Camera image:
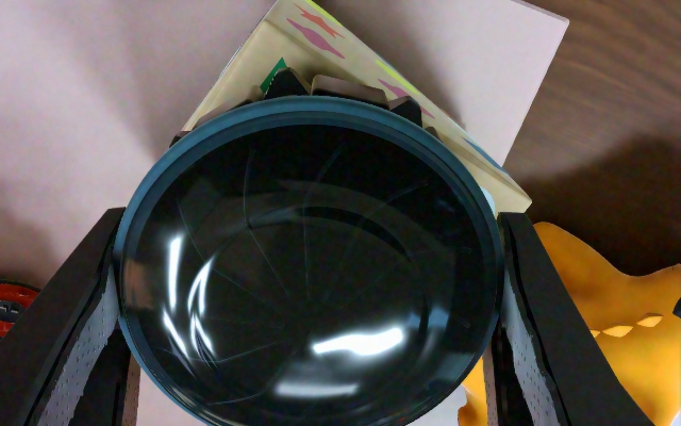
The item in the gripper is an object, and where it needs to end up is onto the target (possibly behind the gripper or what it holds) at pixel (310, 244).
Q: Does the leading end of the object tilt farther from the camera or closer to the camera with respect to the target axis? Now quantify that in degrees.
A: 0°
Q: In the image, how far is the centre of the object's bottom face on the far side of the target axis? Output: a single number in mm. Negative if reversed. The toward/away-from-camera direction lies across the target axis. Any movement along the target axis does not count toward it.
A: -5.3
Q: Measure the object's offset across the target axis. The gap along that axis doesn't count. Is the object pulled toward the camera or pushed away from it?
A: pulled
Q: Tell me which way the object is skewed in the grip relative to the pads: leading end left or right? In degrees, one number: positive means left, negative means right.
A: 0
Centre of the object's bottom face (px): (313, 227)
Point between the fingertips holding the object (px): (314, 244)
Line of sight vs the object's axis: 22°
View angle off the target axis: 23°
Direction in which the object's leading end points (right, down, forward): [-0.01, -0.36, 0.93]
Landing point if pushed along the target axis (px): (314, 215)
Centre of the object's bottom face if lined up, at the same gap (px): (310, 256)
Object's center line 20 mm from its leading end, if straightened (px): (313, 281)
